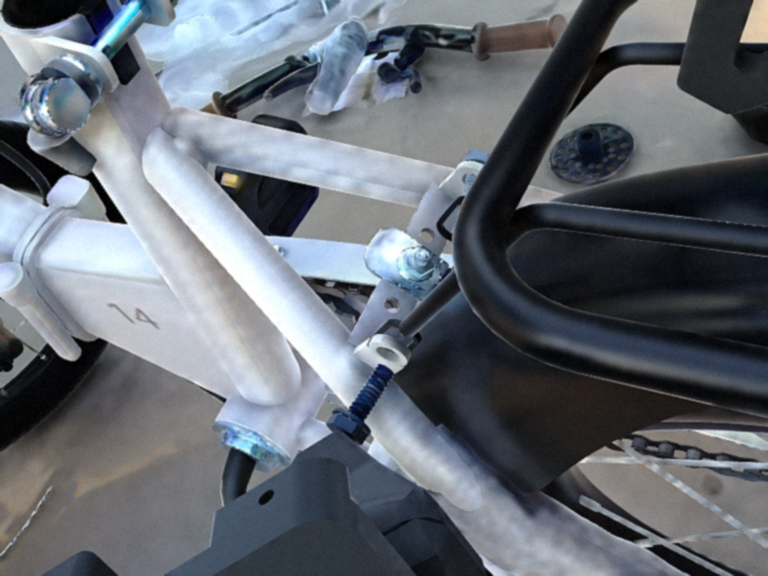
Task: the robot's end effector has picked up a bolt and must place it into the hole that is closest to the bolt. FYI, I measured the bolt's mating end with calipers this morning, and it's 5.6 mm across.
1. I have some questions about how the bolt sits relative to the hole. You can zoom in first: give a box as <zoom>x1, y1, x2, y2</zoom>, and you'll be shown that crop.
<zoom>310, 340, 450, 480</zoom>
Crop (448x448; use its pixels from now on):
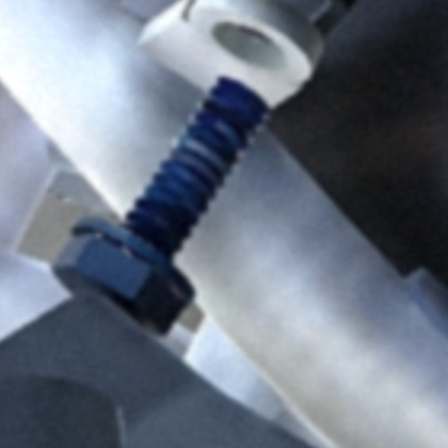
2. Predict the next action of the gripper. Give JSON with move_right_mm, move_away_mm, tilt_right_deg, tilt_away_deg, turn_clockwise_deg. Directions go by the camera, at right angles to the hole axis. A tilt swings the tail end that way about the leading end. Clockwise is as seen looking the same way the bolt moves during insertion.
{"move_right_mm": -1.5, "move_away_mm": 1.6, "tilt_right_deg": 7, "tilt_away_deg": -5, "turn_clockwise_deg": 0}
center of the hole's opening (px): [249, 46]
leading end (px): [243, 96]
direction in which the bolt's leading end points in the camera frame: [0.53, -0.75, 0.40]
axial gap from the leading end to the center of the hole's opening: 5 mm
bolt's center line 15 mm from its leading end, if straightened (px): [169, 244]
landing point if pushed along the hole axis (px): [267, 47]
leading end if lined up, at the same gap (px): [224, 94]
